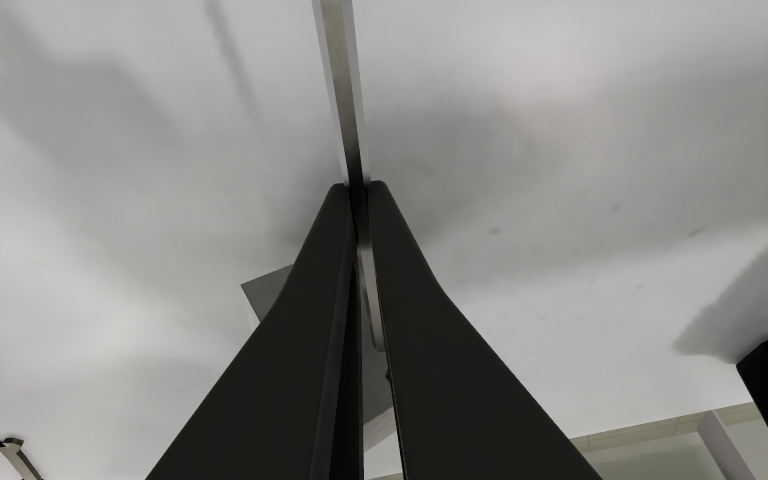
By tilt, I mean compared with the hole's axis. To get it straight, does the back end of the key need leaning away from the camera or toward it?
Away from the camera

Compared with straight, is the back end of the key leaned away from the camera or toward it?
Toward the camera

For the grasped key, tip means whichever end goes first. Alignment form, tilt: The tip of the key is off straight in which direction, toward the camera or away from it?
The tip is off straight by 9° away from the camera.

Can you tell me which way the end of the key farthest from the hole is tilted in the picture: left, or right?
Left

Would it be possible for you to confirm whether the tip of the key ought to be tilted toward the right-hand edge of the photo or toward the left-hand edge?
It ought to be tilted toward the left-hand edge.

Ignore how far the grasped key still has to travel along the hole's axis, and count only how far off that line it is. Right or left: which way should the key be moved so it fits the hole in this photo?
right
